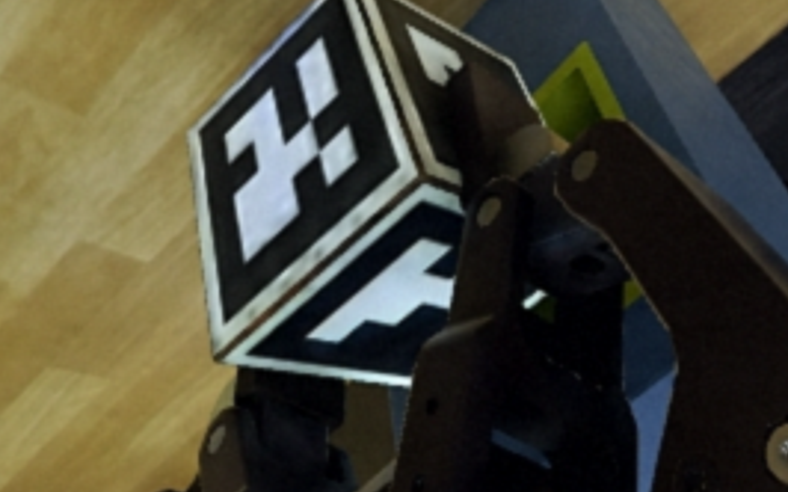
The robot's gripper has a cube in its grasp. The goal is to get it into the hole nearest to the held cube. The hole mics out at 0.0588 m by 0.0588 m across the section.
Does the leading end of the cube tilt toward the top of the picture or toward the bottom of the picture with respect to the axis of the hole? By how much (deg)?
0 degrees
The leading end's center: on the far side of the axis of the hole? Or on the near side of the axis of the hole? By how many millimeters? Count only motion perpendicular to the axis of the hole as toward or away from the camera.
Far side, 3.6 mm
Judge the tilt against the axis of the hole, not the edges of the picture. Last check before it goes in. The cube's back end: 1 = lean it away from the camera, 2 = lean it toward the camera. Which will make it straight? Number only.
1
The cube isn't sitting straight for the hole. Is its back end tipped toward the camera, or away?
Toward
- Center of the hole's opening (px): [535, 222]
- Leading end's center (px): [471, 217]
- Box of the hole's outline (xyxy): [443, 65, 665, 398]
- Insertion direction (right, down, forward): [0.77, 0.39, 0.51]
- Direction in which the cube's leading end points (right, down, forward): [0.64, 0.37, 0.67]
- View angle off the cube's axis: 43 degrees
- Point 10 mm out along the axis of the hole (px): [505, 210]
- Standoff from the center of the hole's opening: 16.0 mm
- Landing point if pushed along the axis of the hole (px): [521, 235]
